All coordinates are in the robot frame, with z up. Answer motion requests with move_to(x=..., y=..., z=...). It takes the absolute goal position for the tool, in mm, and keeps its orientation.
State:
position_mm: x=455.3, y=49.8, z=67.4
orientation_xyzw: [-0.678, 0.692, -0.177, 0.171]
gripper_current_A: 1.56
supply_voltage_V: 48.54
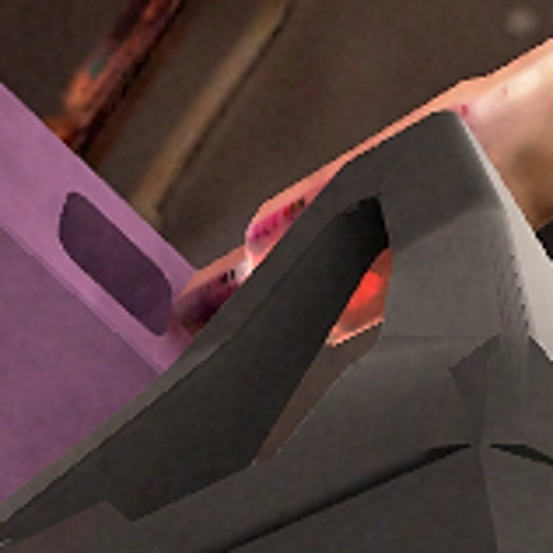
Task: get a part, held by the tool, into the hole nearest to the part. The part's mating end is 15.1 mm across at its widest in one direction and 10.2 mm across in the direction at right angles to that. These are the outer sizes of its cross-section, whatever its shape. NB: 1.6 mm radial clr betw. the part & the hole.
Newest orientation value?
[-0.678, 0.692, -0.177, 0.171]
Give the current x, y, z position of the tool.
x=455.3, y=49.8, z=67.4
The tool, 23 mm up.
move_to(x=455.3, y=49.8, z=90.4)
